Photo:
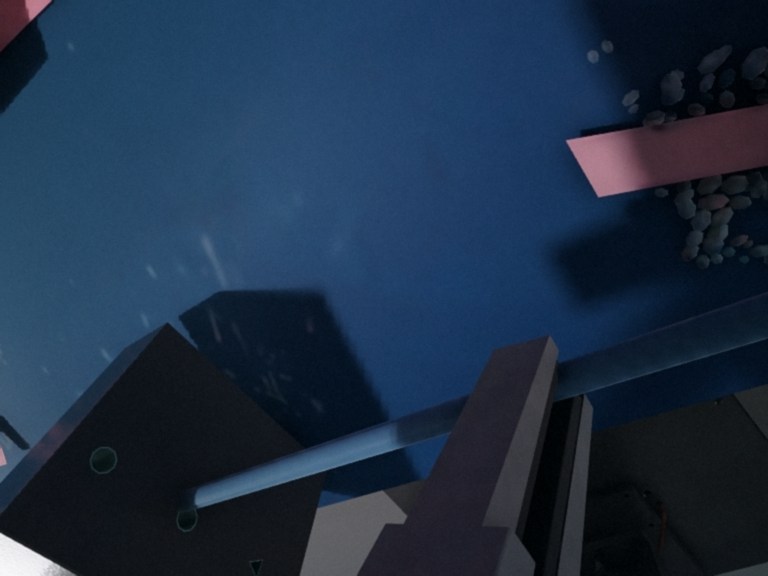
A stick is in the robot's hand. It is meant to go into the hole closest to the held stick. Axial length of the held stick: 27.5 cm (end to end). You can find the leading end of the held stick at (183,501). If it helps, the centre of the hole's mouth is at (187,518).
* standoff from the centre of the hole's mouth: 2.7 mm
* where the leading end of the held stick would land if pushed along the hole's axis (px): (178,503)
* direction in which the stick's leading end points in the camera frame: [-0.78, 0.41, 0.47]

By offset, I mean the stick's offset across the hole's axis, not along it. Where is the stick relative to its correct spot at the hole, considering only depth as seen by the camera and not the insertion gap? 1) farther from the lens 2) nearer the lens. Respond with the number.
2
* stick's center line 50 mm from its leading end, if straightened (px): (285,467)

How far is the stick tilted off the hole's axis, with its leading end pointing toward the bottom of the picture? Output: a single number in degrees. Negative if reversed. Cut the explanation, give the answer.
-1

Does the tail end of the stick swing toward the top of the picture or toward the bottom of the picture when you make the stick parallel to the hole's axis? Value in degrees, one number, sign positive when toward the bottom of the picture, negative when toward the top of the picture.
-1

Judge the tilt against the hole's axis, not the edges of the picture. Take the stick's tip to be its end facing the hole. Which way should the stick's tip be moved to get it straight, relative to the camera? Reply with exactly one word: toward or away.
toward
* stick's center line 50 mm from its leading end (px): (276,472)
